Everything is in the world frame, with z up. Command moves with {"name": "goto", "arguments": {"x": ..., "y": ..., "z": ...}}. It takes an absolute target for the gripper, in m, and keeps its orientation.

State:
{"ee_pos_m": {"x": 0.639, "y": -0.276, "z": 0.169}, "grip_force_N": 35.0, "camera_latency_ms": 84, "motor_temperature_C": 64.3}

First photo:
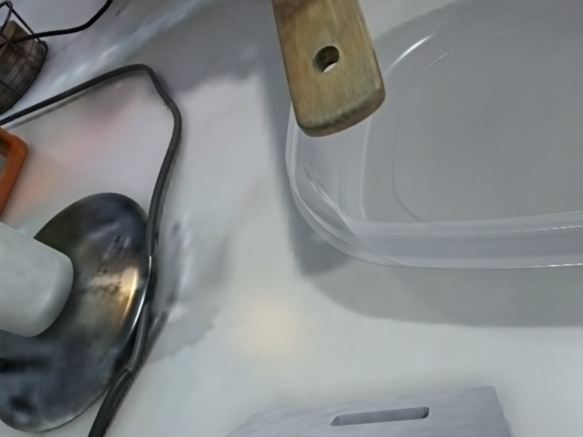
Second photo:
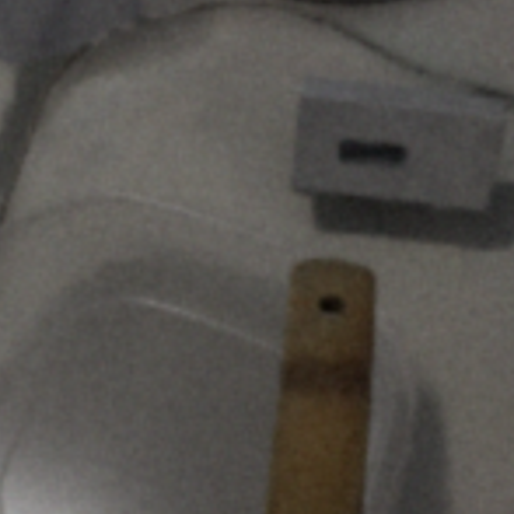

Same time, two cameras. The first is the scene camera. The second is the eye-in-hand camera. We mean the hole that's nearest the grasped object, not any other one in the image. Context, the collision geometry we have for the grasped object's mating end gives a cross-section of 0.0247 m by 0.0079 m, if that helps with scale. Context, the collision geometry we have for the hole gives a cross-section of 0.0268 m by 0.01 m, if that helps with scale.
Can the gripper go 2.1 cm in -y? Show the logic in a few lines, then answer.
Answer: Now at {"x": 0.639, "y": -0.276, "z": 0.169}
Move by {"x": 0.000, "y": -0.021, "z": 0.000}
x: 0.639 + 0.000 = 0.639
y: -0.276 - 0.021 = -0.297
z: 0.169 + 0.000 = 0.169
So: {"name": "goto", "arguments": {"x": 0.639, "y": -0.297, "z": 0.169}}
